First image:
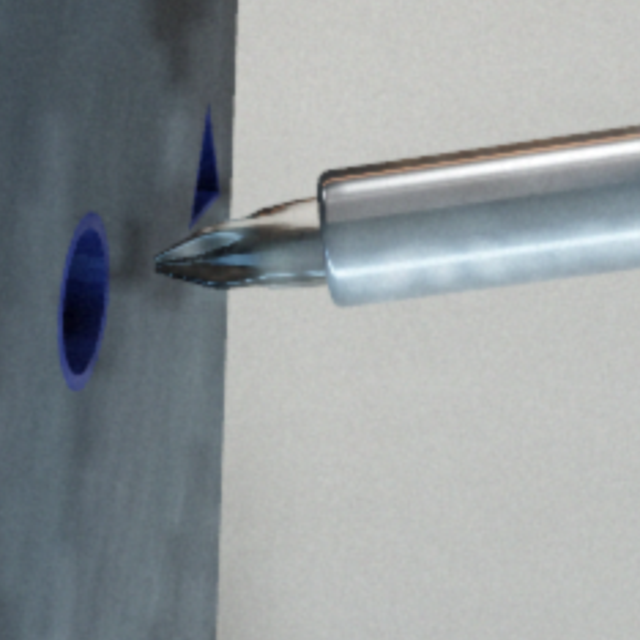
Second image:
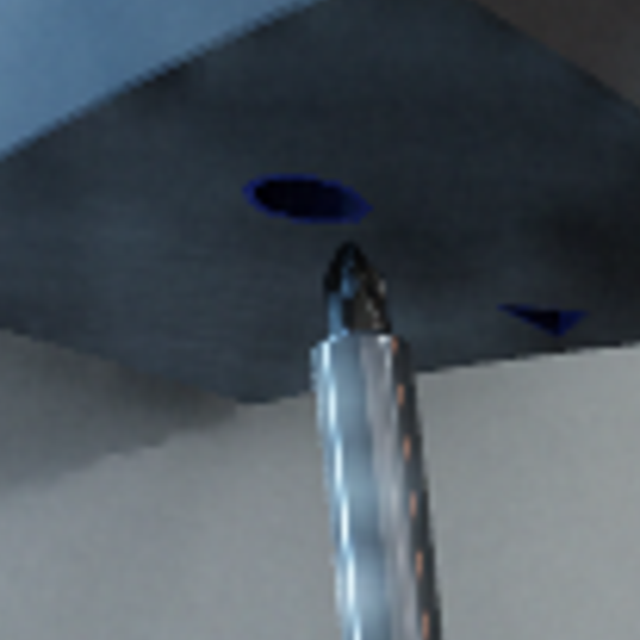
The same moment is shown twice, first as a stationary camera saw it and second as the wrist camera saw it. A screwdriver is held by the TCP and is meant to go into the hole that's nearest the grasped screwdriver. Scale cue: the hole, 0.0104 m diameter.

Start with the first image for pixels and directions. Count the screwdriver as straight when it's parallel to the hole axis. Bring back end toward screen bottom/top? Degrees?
Toward screen bottom, 12.9°

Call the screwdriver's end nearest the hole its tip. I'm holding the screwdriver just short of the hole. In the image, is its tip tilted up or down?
Down

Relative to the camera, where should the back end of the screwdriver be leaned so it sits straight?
Toward the camera

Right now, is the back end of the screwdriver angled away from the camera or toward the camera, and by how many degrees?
Away from the camera, 5.3 degrees

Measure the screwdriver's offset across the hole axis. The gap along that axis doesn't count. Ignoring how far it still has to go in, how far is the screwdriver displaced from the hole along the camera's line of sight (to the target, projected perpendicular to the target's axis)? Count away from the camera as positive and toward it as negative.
+3.9 mm

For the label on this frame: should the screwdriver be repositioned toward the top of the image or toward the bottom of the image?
Bottom

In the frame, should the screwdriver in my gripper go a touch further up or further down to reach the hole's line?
down
